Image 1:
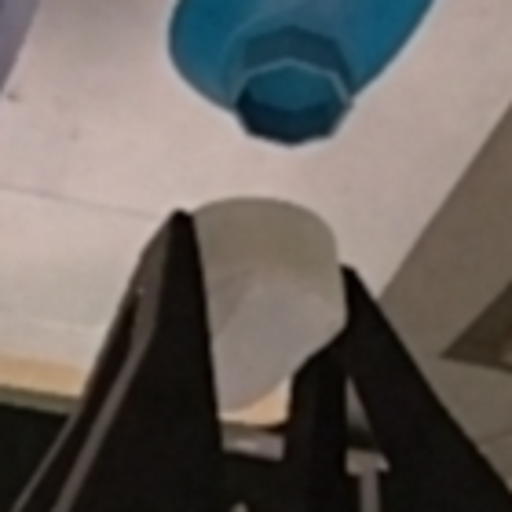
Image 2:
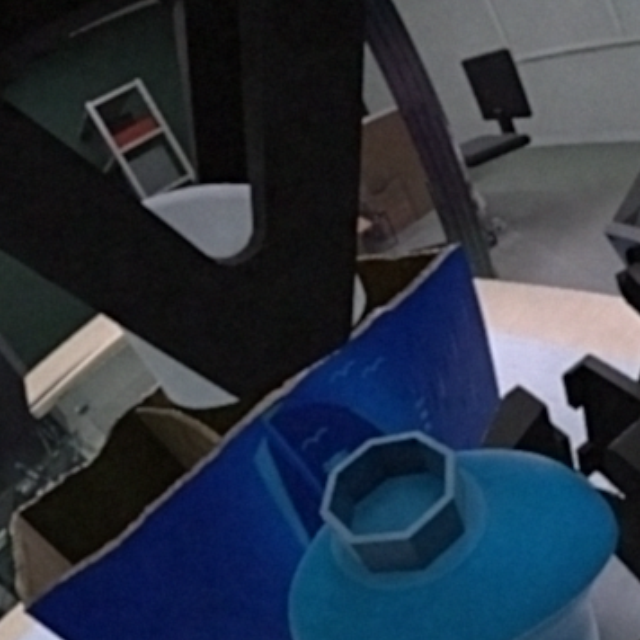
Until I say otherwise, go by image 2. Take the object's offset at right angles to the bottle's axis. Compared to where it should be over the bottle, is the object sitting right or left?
left
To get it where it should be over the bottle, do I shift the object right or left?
right
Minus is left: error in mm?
-6.1 mm
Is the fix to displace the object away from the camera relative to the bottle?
No
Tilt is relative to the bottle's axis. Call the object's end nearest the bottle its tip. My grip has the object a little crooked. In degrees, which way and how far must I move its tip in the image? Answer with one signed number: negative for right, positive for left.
-3°
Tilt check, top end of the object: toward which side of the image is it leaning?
Right
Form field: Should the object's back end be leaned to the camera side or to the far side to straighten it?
The back end should be leaned 2° to the far side.
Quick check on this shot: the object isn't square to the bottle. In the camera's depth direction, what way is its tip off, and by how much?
Away from the camera, 2°
